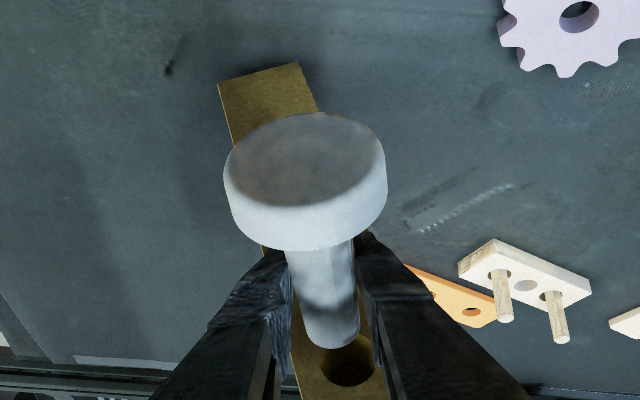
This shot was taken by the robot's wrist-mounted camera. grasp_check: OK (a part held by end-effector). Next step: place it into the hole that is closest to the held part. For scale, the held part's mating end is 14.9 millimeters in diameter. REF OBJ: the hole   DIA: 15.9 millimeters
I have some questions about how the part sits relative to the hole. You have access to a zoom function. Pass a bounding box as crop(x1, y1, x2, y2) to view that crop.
crop(200, 110, 490, 400)
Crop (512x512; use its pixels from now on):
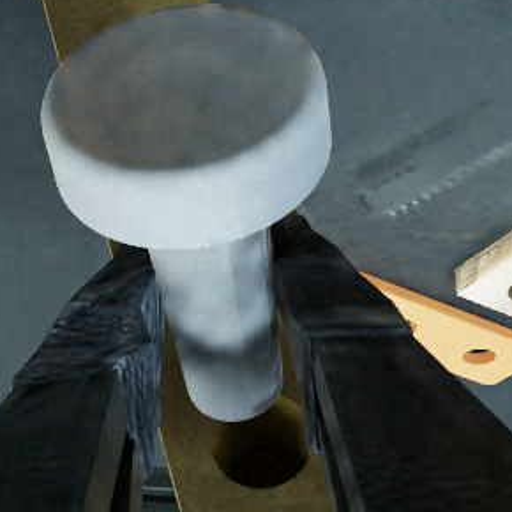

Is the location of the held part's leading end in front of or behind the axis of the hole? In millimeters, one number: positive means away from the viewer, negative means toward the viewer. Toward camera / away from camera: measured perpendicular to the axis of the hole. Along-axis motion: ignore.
2.3

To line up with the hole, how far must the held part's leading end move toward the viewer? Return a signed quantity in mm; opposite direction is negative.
2.3

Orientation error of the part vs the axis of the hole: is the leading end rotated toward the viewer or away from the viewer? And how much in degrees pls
8.8° toward

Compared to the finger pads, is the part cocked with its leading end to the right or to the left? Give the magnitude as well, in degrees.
1.9° right
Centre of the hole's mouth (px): (261, 438)
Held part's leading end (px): (235, 381)
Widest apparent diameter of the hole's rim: 103 px
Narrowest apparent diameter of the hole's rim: 96 px
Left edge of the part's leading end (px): (187, 390)
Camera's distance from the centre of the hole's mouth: 17.4 cm
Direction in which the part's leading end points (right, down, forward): [0.12, 0.73, 0.67]
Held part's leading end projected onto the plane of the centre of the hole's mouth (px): (244, 427)
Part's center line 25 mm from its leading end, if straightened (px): (217, 290)
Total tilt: 8.8°
